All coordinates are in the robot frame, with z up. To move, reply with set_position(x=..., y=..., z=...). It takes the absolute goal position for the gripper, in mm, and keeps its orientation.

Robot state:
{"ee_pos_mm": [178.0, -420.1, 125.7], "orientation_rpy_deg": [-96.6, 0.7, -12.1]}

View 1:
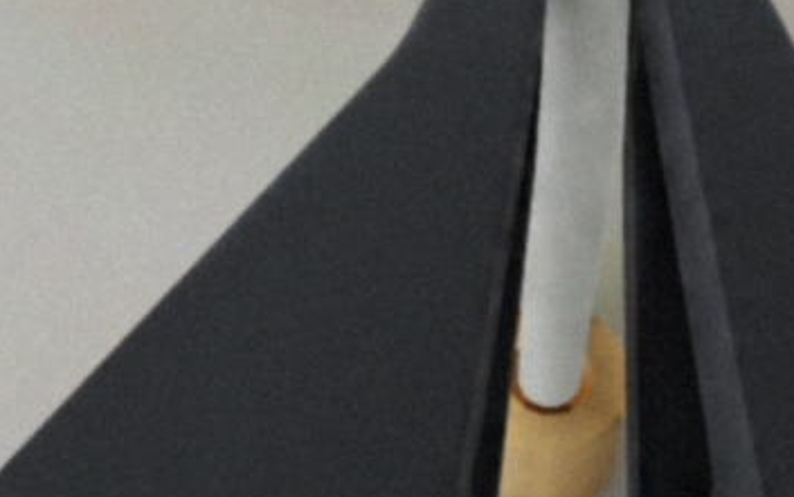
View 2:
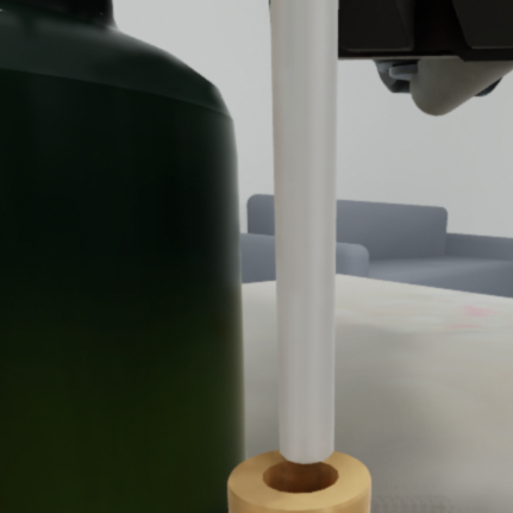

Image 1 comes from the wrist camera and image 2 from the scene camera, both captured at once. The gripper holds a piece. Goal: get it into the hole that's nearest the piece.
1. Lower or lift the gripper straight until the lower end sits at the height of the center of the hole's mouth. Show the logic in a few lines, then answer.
Now at [178.0, -420.1, 125.7]
Move by [0.0, 0.0, -2.7]
x: 178.0 + 0.0 = 178.0
y: -420.1 + 0.0 = -420.1
z: 125.7 - 2.7 = 123.0
So: set_position(x=178.0, y=-420.1, z=123.0)

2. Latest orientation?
[-96.6, 0.7, -12.1]

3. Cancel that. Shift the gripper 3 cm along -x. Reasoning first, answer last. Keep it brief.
Now at [178.0, -420.1, 125.7]
Move by [-30.0, 0.0, 0.0]
x: 178.0 - 30.0 = 148.0
y: -420.1 + 0.0 = -420.1
z: 125.7 + 0.0 = 125.7
So: set_position(x=148.0, y=-420.1, z=125.7)
